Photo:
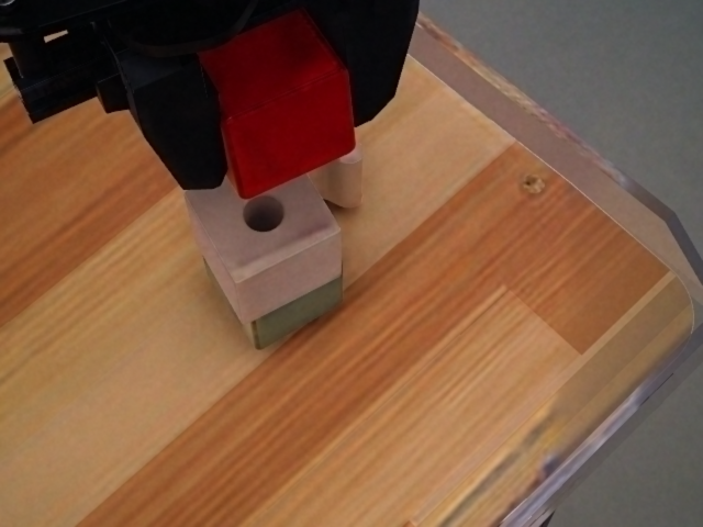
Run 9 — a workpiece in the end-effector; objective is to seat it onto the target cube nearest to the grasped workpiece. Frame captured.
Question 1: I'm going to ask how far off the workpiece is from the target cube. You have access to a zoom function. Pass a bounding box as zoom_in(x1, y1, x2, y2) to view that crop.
zoom_in(120, 0, 530, 410)
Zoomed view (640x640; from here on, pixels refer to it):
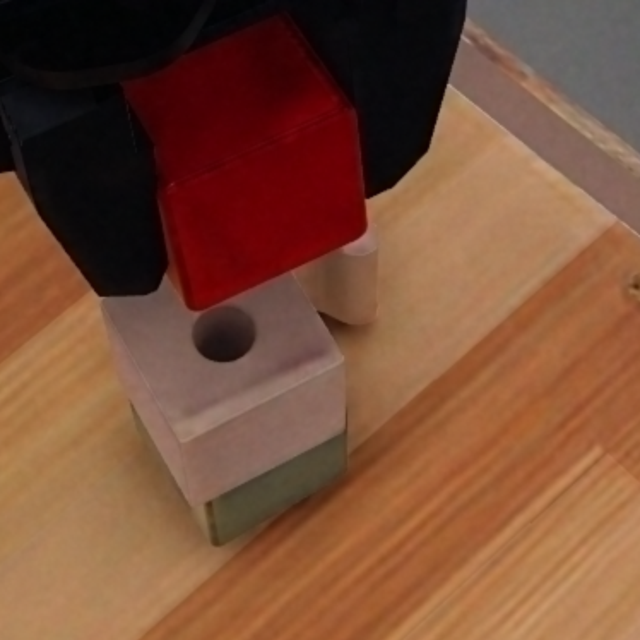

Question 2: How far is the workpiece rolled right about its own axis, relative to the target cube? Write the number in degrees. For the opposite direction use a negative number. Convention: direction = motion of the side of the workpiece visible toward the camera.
-1

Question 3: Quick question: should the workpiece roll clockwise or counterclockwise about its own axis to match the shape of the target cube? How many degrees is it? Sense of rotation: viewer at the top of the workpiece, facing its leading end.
Counterclockwise, 1 degree

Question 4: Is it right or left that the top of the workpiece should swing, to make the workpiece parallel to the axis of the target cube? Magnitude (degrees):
Right, 2 degrees

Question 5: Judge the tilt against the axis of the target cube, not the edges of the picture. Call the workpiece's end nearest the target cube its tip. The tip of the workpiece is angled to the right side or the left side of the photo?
It is angled to the right side.

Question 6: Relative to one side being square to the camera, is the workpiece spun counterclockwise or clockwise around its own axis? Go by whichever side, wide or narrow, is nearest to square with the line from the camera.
Counterclockwise

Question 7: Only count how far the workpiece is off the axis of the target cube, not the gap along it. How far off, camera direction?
2 mm too far from the camera.

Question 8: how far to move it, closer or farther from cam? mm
closer, 2 mm

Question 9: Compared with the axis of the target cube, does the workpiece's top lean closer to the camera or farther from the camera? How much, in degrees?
Farther, 8 degrees

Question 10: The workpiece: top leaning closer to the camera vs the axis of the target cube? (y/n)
No

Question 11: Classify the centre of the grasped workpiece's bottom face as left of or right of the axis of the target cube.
Right

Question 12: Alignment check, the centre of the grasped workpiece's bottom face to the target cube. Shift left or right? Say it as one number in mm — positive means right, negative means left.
-5
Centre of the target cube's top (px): [221, 328]
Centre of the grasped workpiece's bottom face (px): [236, 206]
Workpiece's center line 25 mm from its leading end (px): [215, 94]
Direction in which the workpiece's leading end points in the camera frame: [0.06, 0.54, 0.84]
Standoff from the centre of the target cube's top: 34 mm
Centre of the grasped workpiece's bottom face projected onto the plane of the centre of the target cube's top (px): [248, 312]
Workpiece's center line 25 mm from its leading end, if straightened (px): [225, 113]
